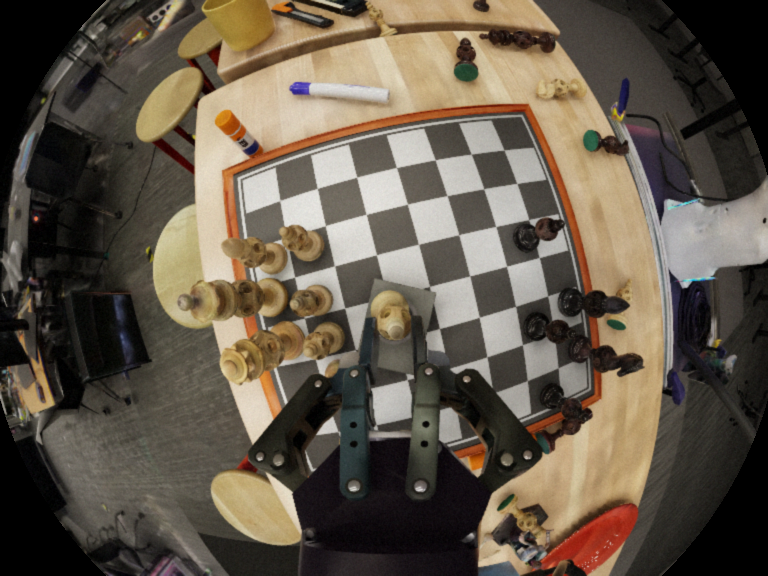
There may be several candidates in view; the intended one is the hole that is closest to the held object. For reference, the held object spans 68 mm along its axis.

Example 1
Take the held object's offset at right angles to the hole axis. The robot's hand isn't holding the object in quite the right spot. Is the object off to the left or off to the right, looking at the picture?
It's off to the left.

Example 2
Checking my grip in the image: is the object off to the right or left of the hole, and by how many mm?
Left, 4 mm

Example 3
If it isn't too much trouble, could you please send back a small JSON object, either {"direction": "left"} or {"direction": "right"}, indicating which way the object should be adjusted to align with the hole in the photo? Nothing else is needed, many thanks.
{"direction": "right"}

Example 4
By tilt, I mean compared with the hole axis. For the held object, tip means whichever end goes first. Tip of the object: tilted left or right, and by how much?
Left by 4°

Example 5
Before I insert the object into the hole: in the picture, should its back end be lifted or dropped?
Lifted

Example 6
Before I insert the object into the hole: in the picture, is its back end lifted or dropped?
Dropped

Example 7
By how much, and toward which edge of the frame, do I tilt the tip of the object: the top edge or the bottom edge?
8° toward the bottom edge

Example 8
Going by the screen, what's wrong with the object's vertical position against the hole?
It's high

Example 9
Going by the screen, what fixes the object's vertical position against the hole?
Bring it lower
